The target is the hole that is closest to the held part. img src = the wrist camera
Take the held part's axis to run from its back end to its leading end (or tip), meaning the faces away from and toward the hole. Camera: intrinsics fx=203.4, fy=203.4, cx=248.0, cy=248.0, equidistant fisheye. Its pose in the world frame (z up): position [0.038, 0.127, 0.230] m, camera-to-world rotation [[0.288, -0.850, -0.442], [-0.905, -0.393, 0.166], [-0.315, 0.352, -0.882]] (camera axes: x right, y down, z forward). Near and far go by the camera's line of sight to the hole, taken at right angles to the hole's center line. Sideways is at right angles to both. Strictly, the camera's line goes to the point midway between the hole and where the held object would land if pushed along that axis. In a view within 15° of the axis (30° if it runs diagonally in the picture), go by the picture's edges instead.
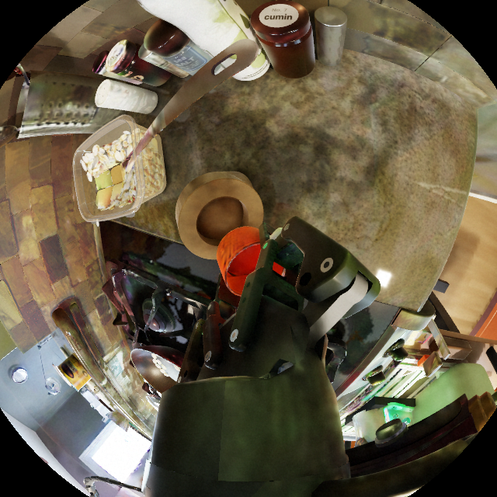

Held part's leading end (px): (242, 250)
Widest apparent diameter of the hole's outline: 55 px
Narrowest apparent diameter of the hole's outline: 47 px
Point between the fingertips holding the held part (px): (250, 252)
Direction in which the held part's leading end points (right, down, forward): [-0.36, -0.48, 0.80]
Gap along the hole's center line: 0.0246 m
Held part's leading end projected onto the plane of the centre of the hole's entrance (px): (233, 237)
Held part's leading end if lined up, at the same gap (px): (231, 234)
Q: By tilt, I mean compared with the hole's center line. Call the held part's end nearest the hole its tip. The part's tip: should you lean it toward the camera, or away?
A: toward
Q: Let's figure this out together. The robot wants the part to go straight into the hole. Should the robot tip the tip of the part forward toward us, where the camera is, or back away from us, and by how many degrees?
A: Forward toward us, 4 degrees.
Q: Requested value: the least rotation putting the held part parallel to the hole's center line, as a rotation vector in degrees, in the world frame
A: [3, -2, -2]
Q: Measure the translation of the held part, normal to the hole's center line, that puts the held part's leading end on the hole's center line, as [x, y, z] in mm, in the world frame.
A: [15.3, 11.0, 10.4]
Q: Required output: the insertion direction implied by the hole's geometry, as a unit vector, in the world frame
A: [0.00, 0.69, -0.73]
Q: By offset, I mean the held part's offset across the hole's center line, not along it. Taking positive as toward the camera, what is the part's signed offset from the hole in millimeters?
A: -21.6 mm
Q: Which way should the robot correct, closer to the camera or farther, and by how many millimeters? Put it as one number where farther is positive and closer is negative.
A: -21.6 mm
